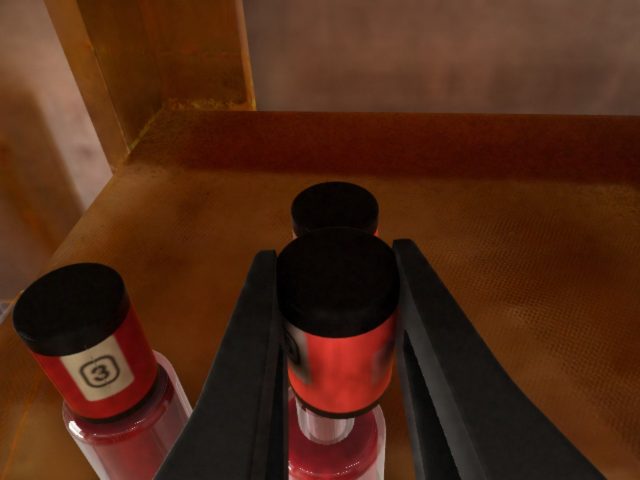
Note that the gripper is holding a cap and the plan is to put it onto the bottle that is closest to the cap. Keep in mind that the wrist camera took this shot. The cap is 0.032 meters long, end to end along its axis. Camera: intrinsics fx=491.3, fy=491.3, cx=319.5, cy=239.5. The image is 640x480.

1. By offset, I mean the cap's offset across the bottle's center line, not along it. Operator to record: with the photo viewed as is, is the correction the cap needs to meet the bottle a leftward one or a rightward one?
Leftward
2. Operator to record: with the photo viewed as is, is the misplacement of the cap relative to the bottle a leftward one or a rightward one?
Rightward
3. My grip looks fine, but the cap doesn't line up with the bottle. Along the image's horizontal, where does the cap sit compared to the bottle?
To the right of it.
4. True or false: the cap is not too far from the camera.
False
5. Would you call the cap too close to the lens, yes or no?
No
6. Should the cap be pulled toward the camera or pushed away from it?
pulled
